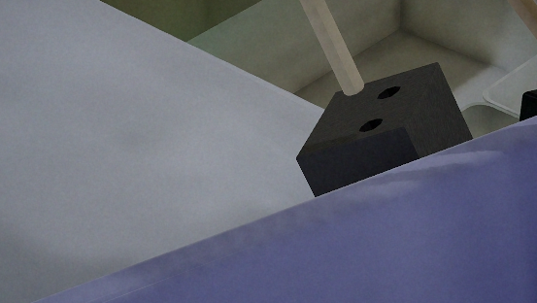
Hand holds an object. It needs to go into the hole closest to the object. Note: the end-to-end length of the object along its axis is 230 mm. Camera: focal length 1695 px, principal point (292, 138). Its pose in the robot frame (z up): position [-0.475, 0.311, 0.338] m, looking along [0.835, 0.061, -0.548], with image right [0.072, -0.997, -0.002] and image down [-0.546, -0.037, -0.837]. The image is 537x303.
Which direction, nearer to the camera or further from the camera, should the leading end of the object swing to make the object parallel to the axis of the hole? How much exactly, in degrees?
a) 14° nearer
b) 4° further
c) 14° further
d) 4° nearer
b
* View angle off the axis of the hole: 69°

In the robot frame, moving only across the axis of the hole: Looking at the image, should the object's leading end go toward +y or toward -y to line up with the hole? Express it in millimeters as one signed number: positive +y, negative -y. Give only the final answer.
1.1

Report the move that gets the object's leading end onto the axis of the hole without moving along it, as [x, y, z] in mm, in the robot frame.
[4.9, 1.1, -1.3]

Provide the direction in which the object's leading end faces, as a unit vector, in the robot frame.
[-0.22, -0.44, -0.87]

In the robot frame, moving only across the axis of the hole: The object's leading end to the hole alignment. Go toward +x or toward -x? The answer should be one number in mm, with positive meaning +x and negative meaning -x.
4.9
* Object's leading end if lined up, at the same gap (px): (352, 86)
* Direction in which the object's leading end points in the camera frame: [0.43, 0.87, 0.26]

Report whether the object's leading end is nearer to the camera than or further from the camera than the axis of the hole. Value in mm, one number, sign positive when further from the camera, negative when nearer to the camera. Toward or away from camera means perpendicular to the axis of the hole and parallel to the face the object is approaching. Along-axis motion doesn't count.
-5.2

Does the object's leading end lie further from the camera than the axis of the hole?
No
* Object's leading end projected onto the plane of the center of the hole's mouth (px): (374, 130)

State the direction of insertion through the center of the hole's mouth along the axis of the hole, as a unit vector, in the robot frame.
[-0.15, -0.43, -0.89]
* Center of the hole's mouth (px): (370, 125)
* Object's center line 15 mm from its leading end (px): (333, 45)
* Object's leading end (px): (355, 91)
